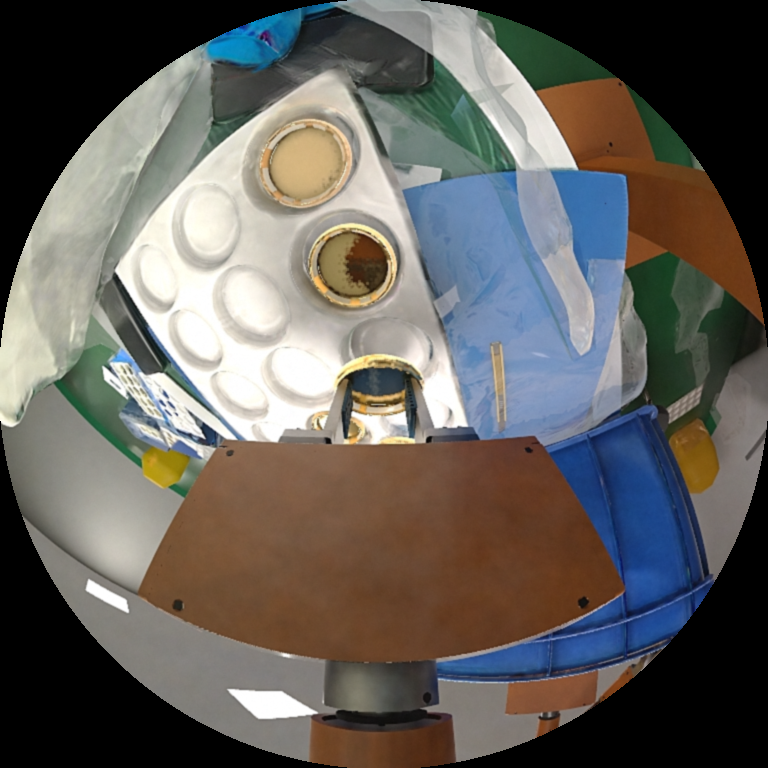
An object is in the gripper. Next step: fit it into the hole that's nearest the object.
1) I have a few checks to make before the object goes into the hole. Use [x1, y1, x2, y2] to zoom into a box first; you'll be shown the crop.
[300, 270, 510, 480]
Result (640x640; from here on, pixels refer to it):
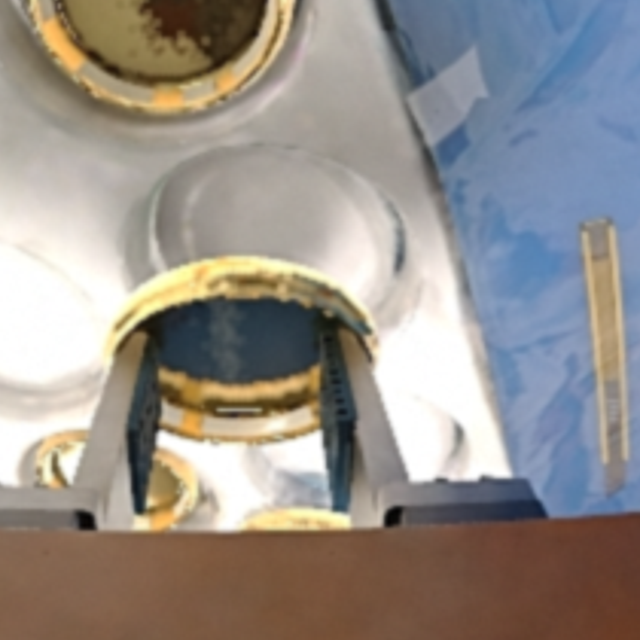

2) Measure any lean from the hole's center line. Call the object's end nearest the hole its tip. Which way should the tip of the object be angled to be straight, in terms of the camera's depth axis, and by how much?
Away from the camera, 9°

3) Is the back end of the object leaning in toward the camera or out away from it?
away

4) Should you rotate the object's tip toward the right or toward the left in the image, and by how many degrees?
Toward the right, 8°

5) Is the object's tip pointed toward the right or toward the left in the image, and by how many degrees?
Toward the left, 8°

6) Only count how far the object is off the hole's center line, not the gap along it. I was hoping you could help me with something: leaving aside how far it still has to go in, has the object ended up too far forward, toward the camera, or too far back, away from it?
forward

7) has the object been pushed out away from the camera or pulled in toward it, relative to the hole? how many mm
pulled in toward the camera, 4.7 mm

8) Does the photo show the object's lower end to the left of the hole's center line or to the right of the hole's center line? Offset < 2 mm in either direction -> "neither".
left

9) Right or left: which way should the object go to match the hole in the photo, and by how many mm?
Right, 4.8 mm

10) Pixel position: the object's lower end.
(241, 343)

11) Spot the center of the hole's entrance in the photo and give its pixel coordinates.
(270, 278)

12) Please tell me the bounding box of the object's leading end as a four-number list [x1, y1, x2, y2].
[110, 252, 371, 413]

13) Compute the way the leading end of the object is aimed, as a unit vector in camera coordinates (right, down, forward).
[-0.02, -0.80, 0.60]

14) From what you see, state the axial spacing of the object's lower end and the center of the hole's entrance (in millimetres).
32.9 mm

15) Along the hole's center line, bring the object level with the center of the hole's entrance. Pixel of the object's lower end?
(255, 262)
